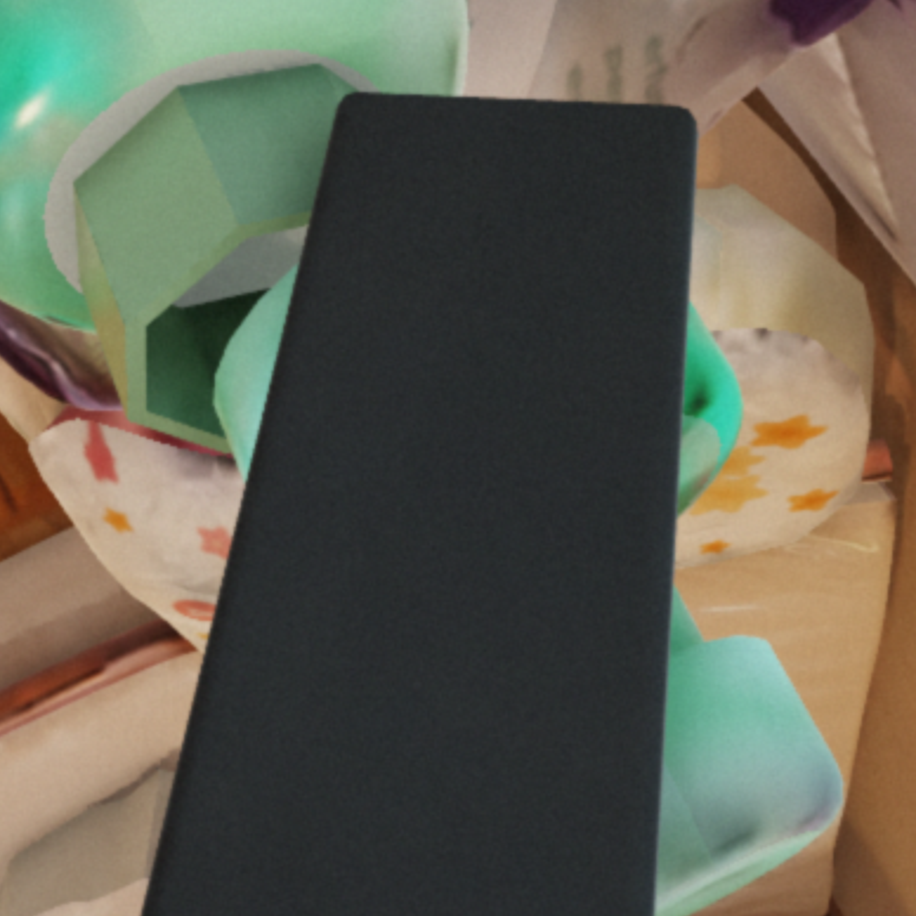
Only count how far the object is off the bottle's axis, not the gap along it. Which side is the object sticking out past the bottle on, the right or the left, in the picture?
right
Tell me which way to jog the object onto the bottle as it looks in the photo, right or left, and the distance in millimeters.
Left, 8.8 millimeters
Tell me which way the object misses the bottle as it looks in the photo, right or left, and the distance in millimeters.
Right, 8.8 millimeters
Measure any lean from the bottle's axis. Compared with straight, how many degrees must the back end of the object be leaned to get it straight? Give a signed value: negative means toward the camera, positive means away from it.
-5°
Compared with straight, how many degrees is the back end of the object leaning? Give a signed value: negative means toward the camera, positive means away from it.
+5°
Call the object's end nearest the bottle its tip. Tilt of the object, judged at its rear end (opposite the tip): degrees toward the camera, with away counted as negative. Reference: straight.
-5°
